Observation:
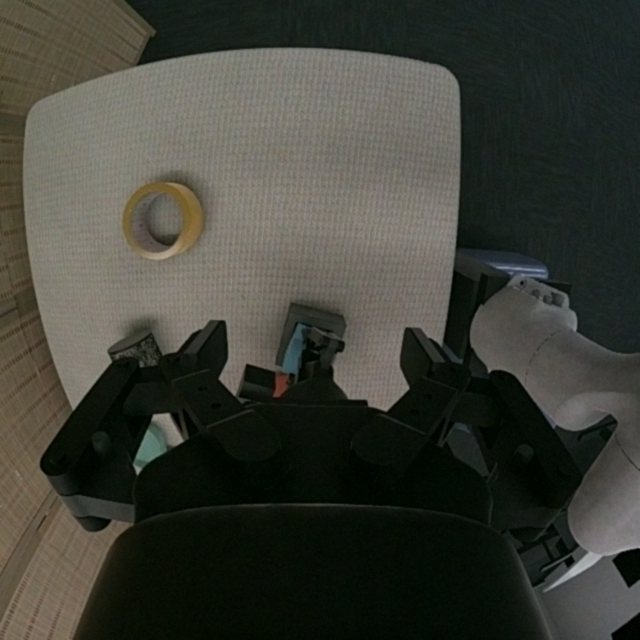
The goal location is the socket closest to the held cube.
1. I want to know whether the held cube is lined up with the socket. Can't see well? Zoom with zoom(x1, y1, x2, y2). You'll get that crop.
zoom(250, 280, 350, 380)
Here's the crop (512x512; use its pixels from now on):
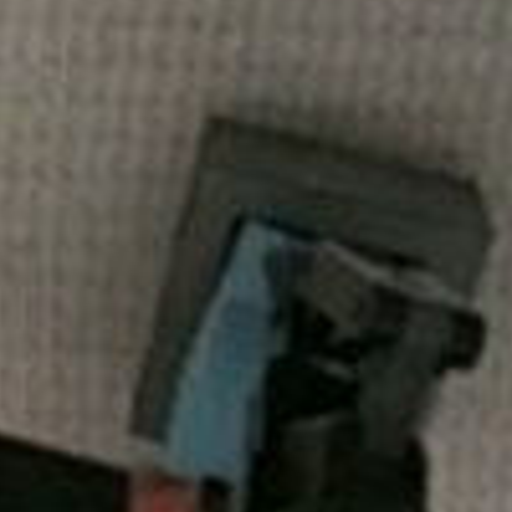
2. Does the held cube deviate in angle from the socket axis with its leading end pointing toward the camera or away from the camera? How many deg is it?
Away, 1°
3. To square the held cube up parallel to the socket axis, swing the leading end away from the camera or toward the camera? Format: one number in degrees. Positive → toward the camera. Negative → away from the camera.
+1
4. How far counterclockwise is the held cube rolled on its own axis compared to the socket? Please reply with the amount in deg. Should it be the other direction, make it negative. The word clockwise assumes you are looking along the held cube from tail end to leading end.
-6
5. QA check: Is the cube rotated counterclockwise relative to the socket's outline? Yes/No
No
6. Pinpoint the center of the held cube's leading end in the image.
(300,333)
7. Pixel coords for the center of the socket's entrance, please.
(305,325)
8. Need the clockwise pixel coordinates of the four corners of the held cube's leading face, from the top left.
(245,219), (423,288), (352,440), (181,376)
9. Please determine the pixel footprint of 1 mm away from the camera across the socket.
3.3
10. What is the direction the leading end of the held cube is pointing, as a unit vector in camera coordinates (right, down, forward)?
[0.03, -0.35, 0.94]
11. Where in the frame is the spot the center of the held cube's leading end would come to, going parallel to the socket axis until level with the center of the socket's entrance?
(300,325)
